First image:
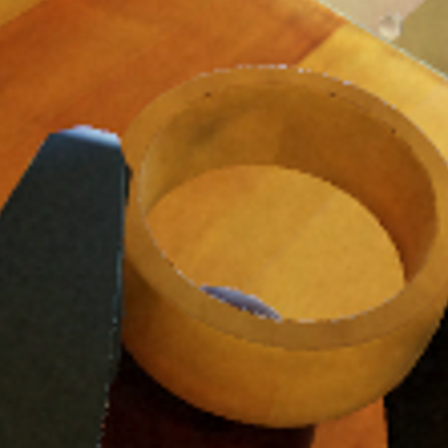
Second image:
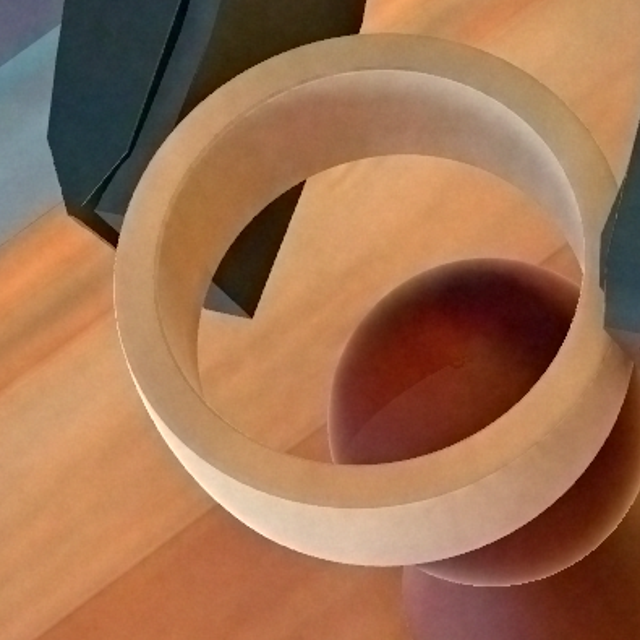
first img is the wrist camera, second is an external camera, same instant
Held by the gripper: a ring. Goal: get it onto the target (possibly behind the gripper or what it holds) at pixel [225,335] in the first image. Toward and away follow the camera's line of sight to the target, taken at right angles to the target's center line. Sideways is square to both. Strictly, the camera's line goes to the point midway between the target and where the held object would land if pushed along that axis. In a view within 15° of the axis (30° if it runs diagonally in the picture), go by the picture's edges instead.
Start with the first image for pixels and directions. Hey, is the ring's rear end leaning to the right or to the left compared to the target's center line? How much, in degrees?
Left, 3°
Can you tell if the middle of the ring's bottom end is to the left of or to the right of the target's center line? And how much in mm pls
Right, 2.7 mm
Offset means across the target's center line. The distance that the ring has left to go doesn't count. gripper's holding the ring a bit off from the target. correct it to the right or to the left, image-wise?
to the left
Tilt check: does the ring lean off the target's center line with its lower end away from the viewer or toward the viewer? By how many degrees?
Away, 3°
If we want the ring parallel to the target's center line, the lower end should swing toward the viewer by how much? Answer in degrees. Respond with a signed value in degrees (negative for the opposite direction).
3
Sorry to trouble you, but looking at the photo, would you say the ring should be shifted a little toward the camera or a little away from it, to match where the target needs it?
toward
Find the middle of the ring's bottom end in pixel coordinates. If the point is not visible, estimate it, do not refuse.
(269, 272)
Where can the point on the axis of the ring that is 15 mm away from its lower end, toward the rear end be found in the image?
(289, 193)
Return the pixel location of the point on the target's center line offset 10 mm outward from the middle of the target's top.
(241, 286)
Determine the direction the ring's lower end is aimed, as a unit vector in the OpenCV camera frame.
[-0.16, 0.74, 0.66]
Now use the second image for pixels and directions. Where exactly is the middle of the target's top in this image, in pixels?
(461, 360)
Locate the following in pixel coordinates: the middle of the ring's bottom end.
(393, 334)
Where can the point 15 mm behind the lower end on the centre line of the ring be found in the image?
(369, 260)
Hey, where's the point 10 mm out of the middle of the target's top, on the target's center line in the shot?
(441, 318)
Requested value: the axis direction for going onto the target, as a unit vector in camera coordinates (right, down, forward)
[0.17, 0.37, 0.91]
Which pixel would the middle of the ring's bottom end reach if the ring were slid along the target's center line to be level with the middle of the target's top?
(416, 376)
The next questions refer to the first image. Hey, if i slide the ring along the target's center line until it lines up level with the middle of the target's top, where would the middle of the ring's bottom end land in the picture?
(252, 321)
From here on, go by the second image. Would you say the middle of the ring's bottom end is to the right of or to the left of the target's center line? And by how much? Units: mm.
Left, 4.2 mm
